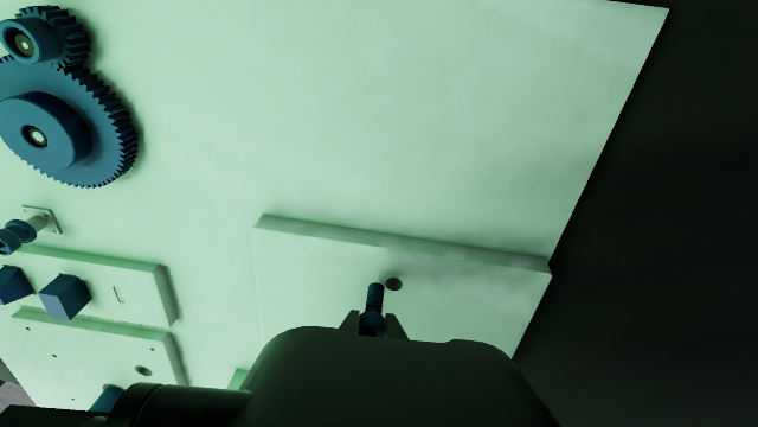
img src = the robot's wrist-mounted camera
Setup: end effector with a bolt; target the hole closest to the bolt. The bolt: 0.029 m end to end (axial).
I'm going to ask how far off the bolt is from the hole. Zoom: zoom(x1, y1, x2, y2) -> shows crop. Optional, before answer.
zoom(310, 260, 430, 380)
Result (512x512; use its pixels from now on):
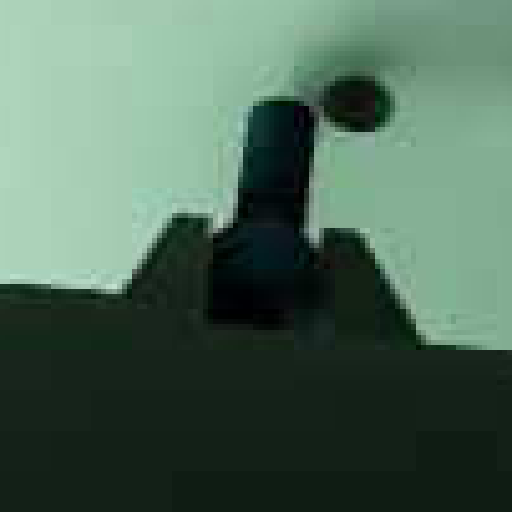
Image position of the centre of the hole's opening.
[357, 105]
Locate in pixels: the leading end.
[283, 117]
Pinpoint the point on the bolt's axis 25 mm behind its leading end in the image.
[257, 292]
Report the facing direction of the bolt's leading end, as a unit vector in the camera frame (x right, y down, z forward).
[0.10, -0.58, 0.81]
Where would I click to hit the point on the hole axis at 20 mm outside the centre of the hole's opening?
[344, 231]
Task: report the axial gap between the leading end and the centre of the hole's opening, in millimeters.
4.0 mm
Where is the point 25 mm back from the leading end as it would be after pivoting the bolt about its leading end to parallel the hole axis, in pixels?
[257, 284]
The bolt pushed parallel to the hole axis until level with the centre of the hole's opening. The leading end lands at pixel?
[287, 94]
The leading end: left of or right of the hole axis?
Left
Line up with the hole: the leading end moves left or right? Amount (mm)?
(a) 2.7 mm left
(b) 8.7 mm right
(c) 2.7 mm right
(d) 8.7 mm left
b
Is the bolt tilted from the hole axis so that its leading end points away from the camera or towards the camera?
Towards
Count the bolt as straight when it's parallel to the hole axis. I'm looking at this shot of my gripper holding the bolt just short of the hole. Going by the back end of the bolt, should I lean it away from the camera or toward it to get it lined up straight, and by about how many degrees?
Toward the camera, 3°
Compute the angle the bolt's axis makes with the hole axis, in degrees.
3°
